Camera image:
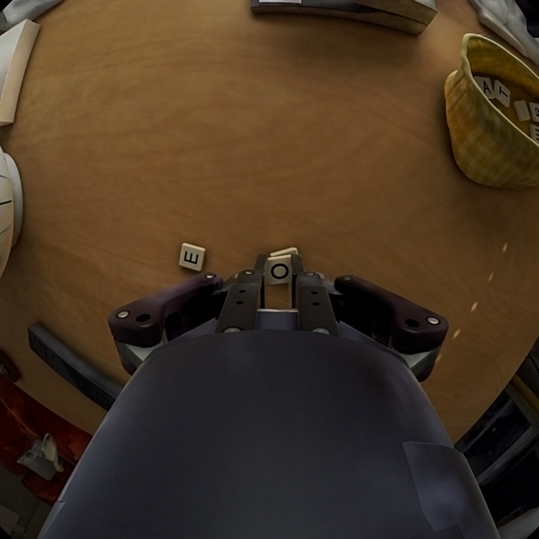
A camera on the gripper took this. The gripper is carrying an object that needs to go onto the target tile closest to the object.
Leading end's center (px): [279, 269]
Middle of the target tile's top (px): [287, 263]
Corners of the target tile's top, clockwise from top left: [271, 255], [296, 248], [303, 272], [278, 279]
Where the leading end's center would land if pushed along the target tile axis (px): [279, 263]
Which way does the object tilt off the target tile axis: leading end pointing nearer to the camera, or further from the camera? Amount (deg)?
Hard to tell from this view: probably between 1.0° nearer and 28.0° further. I'd look again from closer, or from another side.
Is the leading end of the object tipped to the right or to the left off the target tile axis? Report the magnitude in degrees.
Hard to tell from this view: probably between 22.0° left and 7.0° right. I'd look again from closer, or from another side.
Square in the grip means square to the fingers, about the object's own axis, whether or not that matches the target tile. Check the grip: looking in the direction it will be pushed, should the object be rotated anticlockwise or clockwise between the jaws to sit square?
It should be rotated clockwise between the jaws.
